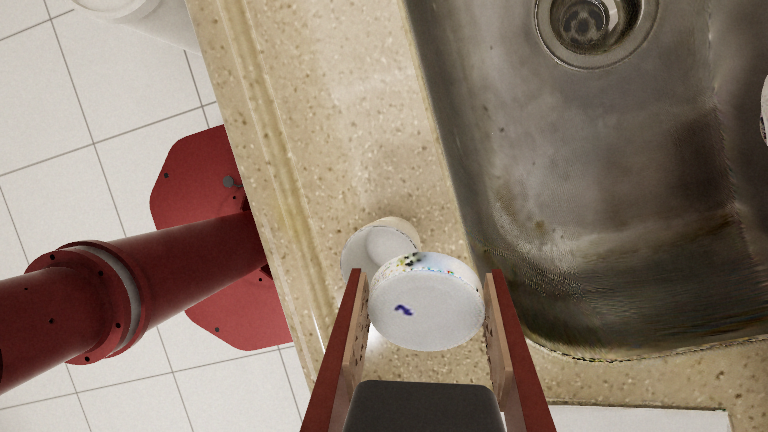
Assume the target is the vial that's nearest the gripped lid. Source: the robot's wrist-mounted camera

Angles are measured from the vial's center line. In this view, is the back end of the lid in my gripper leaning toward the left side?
No
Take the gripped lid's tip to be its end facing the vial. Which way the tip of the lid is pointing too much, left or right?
It points too much to the left.
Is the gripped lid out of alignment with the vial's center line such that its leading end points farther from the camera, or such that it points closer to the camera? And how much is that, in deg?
closer, 24°
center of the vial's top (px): [380, 265]
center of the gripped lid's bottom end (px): [425, 294]
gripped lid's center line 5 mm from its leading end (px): [425, 304]
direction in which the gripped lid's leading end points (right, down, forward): [0.09, -0.54, 0.84]
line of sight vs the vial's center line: 17°
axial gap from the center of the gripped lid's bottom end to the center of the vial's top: 28.8 mm
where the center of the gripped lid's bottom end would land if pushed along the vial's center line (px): [426, 273]
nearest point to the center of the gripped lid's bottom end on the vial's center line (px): [370, 284]
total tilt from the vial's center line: 26°
